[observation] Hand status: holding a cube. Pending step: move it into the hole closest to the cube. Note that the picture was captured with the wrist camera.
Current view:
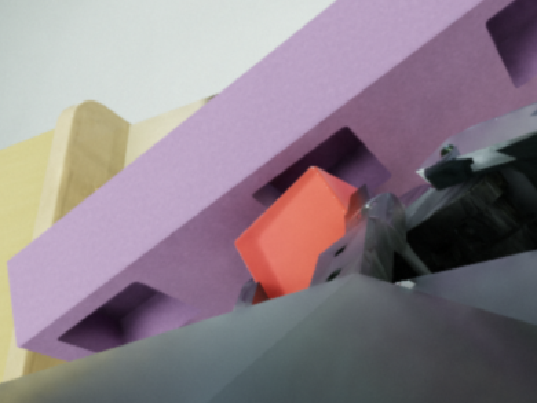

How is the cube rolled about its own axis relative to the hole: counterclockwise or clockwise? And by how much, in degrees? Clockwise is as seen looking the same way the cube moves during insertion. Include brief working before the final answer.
Across its leading end, its midline runs from [264, 252] to [342, 178]
Matched to the hole, that would run from [260, 250] to [345, 181]
So it's rolled about 8° counterclockwise
So: counterclockwise, 8°

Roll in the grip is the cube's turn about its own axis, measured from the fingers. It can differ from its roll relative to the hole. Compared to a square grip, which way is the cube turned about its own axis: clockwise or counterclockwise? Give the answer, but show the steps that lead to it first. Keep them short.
Across its leading end, its midline runs from [264, 252] to [342, 178]
Square in the fingers, that would run from [260, 250] to [345, 181]
So it's rolled about 8° counterclockwise
So: counterclockwise

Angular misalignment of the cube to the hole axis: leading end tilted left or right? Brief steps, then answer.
Leading end at [302, 216]
10 mm back along its center line: [320, 244]
If it were straight, that would be at [316, 244]
The difference has a component of 3.9 px right
At about 3.86 px/mm, that's 3.9 / 3.86 = 1.0 mm
Its rear end leans asin(1.0 / 10) = 6° that way, so its leading end points left
So: left

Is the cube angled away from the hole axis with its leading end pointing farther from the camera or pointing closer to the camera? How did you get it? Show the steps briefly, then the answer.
If it were straight, the cube would be seen about 54° from end-on
It's seen about 59° from end-on
Its rear end leans 59 - 54 = 5° farther from the camera, so its leading end points closer to the camera
So: closer

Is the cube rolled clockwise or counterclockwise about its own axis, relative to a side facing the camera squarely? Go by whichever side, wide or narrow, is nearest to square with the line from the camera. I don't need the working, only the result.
counterclockwise

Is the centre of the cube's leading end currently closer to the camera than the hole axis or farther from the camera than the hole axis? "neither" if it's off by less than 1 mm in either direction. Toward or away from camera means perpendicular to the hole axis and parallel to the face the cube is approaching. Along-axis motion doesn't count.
closer

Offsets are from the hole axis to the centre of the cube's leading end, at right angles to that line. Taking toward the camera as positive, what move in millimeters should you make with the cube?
-4.3 mm

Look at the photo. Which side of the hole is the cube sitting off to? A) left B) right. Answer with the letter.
A

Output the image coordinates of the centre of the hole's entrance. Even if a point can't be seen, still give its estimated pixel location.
[324, 185]

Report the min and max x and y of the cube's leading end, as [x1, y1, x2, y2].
[231, 162, 368, 261]

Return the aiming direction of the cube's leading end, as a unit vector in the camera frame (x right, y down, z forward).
[-0.45, -0.70, 0.55]

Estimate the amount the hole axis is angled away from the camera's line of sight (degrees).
53°

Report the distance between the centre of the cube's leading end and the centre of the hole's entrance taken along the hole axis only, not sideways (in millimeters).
9.0 mm

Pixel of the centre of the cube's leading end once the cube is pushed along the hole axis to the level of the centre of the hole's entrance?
[290, 192]

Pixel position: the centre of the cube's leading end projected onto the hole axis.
[337, 208]
